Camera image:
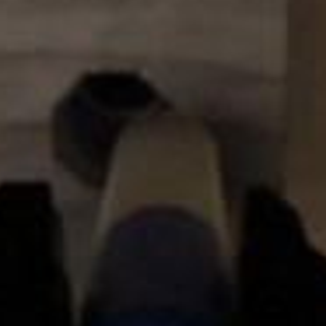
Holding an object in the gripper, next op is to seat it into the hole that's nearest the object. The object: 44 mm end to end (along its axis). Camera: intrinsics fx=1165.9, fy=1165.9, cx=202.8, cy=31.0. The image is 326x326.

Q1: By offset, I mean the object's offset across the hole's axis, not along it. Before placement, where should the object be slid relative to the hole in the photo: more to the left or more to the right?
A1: It should be slid more to the left.
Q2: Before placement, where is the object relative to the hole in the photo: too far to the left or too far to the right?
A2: It's too far to the right.
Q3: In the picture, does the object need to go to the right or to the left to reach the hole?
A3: It needs to go to the left.
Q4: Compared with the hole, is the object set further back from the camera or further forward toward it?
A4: Further back
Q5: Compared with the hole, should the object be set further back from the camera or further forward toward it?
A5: Further forward
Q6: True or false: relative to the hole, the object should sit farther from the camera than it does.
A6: False
